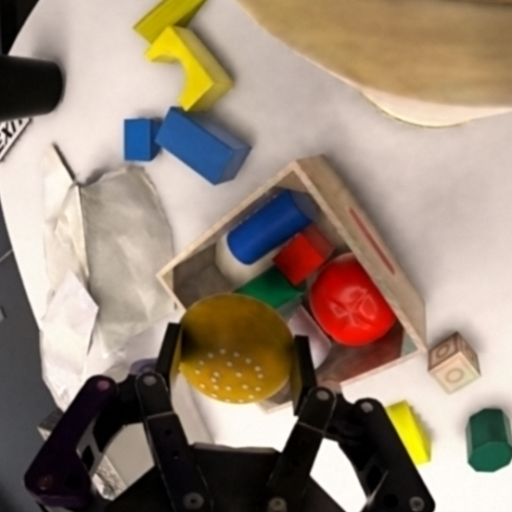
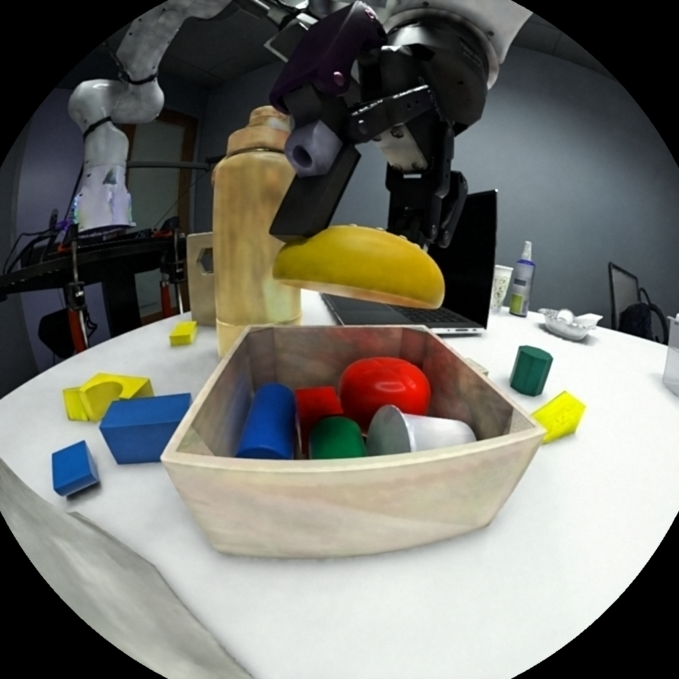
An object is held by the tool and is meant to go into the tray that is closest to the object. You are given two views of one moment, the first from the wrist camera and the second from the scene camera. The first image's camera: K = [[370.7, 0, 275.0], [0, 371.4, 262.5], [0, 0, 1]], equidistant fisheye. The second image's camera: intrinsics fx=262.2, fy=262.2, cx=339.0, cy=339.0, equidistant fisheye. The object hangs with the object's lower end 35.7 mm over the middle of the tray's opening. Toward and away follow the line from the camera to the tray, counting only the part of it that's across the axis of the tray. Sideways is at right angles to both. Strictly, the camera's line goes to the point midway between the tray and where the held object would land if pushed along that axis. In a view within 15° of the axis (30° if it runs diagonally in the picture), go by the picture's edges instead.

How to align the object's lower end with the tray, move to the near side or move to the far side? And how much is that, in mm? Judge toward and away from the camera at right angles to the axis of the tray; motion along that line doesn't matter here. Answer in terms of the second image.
13 mm to the far side

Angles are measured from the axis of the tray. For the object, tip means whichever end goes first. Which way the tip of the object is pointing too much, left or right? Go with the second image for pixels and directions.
It points too much to the left.

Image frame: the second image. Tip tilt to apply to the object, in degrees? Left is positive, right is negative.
-6°

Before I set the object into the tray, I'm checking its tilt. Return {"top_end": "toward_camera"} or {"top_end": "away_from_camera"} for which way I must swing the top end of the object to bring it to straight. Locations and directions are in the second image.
{"top_end": "toward_camera"}

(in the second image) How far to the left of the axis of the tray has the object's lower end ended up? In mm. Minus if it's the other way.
+1

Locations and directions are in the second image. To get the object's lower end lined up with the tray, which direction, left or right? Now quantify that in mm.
1 mm right
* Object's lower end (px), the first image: [235, 346]
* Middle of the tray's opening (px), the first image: [278, 311]
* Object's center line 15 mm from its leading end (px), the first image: [229, 361]
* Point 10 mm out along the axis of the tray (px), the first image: [272, 319]
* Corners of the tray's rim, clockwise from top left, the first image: [161, 276], [294, 168], [417, 349], [266, 411]
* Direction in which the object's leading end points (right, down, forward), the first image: [0.10, -0.34, 0.94]
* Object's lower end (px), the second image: [356, 294]
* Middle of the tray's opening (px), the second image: [353, 364]
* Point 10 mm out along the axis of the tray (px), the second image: [354, 344]
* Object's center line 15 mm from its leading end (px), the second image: [362, 257]
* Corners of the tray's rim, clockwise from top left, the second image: [251, 326], [421, 327], [537, 427], [174, 452]
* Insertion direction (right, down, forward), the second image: [-0.04, 0.94, 0.34]
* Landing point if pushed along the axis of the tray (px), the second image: [351, 377]
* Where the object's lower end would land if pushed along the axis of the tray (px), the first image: [260, 316]

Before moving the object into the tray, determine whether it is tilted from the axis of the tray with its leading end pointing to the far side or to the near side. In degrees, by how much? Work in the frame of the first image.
9° to the far side
